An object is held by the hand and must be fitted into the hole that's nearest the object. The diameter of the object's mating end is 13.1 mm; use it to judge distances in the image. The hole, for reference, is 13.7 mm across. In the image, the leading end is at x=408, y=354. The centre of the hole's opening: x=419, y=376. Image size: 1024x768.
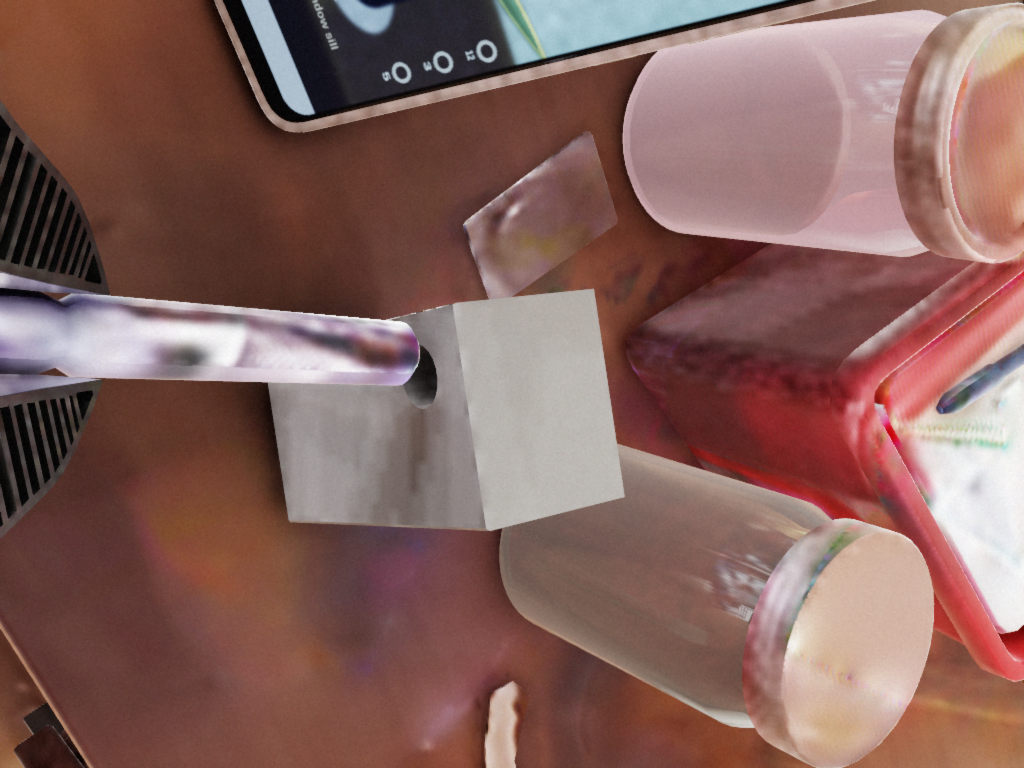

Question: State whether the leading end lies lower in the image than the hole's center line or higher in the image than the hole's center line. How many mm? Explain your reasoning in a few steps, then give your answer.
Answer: Leading end at x=408, y=354, hole at x=419, y=376
Gap along the axis ≈ 5.4 mm
Pushed straight in, it lands at x=430, y=351
Its miss has a component of 23.3 px up in the image
Scale that way ≈ 4.79 px/mm
Offset = 23.3 / 4.79 = 4.9 mm
Answer: Higher, 4.9 mm

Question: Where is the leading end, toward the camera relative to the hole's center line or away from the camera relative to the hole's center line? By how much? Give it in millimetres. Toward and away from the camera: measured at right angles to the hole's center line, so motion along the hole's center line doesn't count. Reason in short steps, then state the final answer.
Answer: Leading end at x=408, y=354, hole at x=419, y=376
Gap along the axis ≈ 5.4 mm
Pushed straight in, it lands at x=430, y=351
Its miss has a component of 15.0 px toward the camera
Scale that way ≈ 2.58 px/mm
Offset = 15.0 / 2.58 = 5.8 mm
Answer: Toward, 5.8 mm

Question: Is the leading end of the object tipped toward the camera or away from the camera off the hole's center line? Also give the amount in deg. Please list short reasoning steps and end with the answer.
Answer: If it were straight, the object would be seen about 58° from end-on
It's seen about 54° from end-on
Its tail end leans 58 - 54 = 4° toward the camera, so its leading end points away from the camera
Answer: Away, 4°
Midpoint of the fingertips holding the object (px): x=23, y=332
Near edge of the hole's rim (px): x=436, y=374
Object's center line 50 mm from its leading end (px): x=176, y=340
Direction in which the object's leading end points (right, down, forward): [0.76, 0.03, 0.65]
